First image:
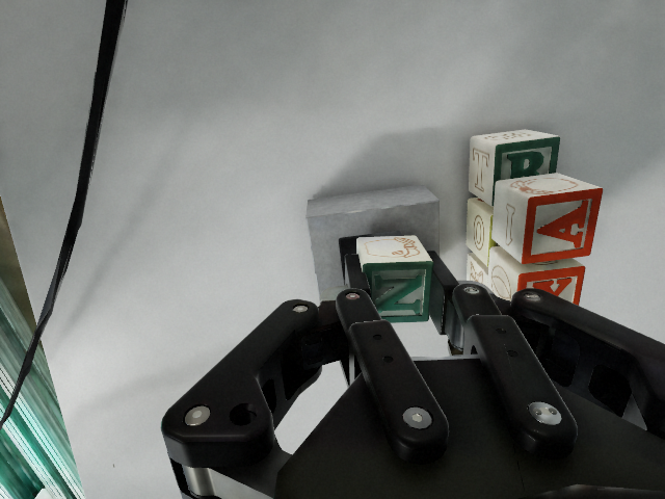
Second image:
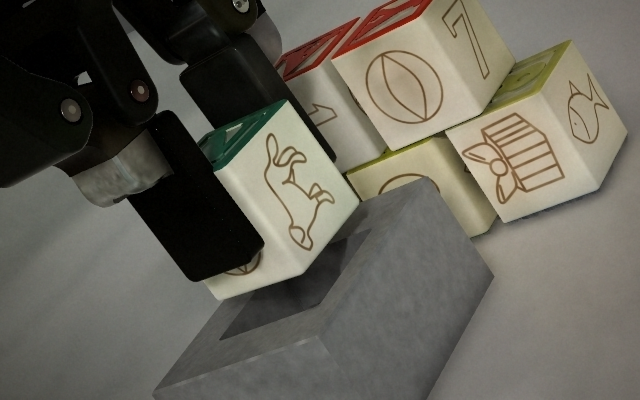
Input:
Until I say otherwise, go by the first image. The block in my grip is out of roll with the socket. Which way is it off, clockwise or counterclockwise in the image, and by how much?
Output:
Clockwise, by 5°.

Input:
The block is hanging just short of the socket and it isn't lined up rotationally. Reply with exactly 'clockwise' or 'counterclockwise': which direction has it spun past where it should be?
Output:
clockwise

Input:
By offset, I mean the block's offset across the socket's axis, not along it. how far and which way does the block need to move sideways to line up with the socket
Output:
6 mm left

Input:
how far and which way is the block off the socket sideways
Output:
6 mm right

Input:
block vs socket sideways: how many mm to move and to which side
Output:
6 mm, left
